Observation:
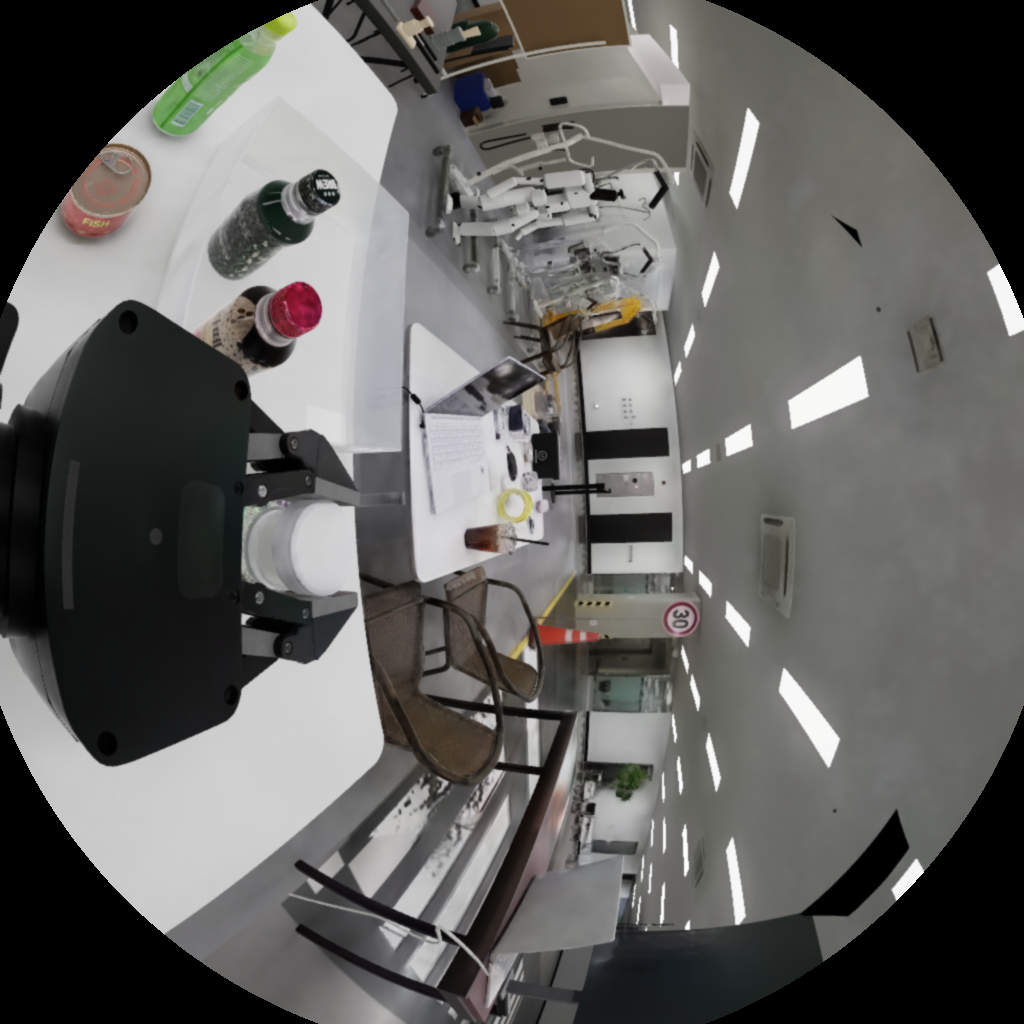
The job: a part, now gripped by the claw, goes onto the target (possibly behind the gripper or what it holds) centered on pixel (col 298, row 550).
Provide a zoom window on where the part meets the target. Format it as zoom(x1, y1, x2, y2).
zoom(180, 450, 350, 620)
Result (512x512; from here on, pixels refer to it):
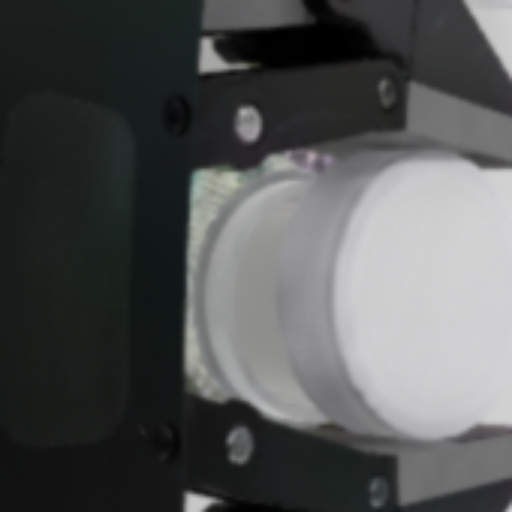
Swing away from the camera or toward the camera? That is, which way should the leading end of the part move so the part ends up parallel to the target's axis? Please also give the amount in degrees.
Away, 1 degree
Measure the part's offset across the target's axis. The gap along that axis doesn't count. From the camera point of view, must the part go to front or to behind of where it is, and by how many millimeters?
To behind, 10.8 mm
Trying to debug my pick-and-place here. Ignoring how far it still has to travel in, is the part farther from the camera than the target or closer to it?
Closer
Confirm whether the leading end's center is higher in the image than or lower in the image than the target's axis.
Higher
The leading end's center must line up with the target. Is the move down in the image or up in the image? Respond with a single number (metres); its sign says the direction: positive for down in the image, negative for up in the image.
0.0016
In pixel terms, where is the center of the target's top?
[357, 303]
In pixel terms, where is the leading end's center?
[383, 293]
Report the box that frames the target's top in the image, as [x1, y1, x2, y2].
[270, 189, 435, 416]
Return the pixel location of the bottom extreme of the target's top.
[357, 417]
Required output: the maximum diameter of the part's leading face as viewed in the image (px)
286 px
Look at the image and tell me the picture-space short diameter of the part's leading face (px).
201 px
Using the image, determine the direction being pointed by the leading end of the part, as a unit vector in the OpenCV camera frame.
[-0.96, 0.03, 0.28]
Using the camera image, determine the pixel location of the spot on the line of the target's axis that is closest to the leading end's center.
[436, 306]
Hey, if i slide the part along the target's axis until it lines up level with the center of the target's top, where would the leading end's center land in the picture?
[305, 290]
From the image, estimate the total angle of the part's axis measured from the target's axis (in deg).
1 degree
